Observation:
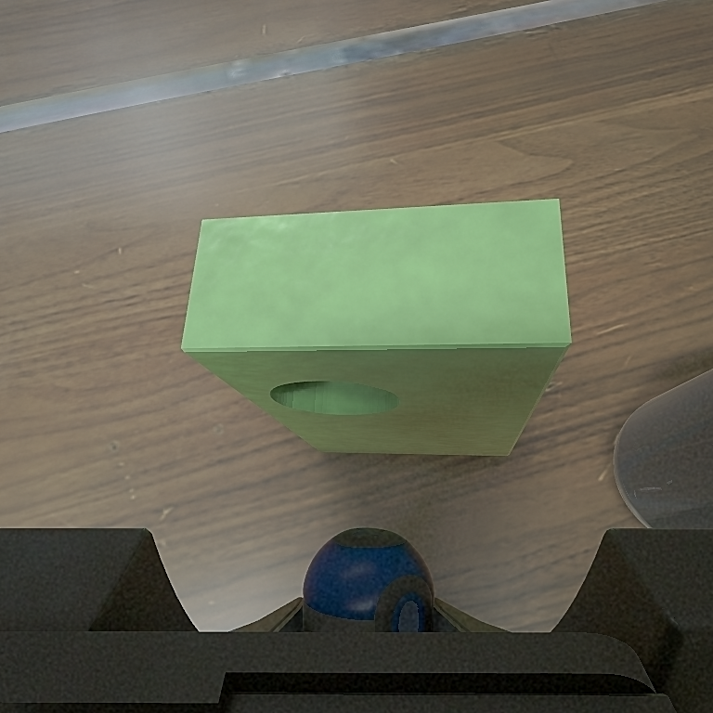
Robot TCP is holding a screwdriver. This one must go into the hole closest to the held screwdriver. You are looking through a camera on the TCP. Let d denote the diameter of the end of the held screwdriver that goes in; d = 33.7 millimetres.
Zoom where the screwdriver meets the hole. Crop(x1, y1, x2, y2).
crop(230, 360, 550, 680)
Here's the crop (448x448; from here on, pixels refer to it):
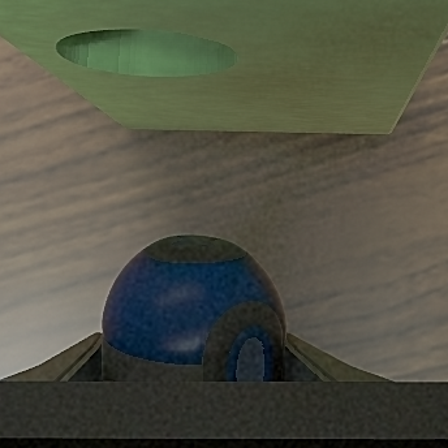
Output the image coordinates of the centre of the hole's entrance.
[147, 55]
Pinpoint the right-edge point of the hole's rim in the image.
[238, 60]
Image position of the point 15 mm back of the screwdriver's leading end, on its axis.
[194, 323]
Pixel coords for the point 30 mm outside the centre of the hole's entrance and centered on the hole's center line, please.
[137, 215]
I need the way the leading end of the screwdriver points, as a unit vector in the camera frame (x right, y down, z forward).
[0.03, -1.00, 0.09]
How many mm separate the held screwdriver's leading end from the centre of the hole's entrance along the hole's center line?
33.7 mm
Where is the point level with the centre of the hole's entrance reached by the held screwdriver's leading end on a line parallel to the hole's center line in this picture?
[202, 62]
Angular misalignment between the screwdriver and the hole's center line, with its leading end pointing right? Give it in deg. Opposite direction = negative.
-1
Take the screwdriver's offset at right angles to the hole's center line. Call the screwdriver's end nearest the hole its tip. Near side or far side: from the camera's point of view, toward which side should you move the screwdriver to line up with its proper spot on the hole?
Near side
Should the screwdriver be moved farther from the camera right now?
No
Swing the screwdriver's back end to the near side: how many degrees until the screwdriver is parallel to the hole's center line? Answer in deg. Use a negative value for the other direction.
14
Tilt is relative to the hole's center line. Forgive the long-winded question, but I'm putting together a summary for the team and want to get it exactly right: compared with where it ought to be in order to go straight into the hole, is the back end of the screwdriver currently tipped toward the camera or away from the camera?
Away
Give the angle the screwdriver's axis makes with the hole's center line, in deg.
14 degrees
